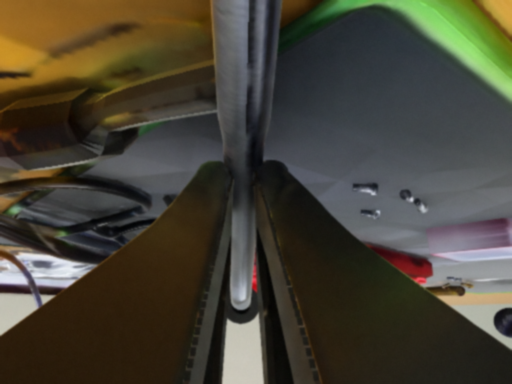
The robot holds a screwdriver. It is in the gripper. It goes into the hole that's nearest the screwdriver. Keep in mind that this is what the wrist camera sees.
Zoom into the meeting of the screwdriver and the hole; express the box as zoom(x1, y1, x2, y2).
zoom(190, 240, 290, 340)
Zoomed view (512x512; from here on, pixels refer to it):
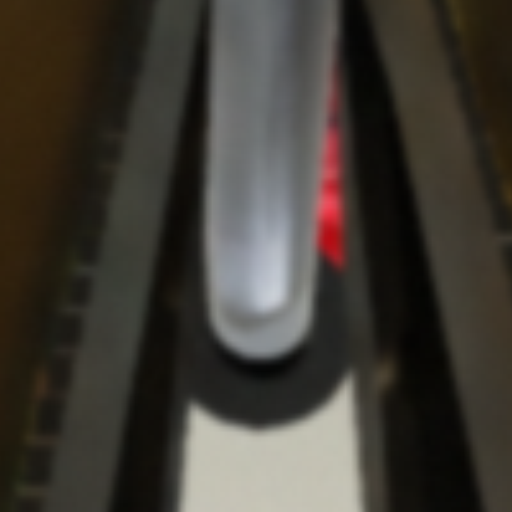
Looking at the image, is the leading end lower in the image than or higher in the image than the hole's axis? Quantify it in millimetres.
0.4 mm higher
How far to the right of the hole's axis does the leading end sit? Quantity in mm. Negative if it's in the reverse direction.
-0.4
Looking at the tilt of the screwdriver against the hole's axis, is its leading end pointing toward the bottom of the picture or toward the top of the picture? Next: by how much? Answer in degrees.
12.7° down
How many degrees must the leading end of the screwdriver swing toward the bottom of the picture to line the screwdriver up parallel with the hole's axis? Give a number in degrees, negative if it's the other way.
-12.7
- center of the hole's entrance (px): (261, 327)
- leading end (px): (260, 308)
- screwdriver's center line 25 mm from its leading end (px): (262, 193)
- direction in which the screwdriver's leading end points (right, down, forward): [-0.03, 0.48, 0.87]
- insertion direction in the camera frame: [-0.05, 0.28, 0.96]
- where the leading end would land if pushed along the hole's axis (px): (256, 322)
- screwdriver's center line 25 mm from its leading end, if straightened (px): (267, 286)
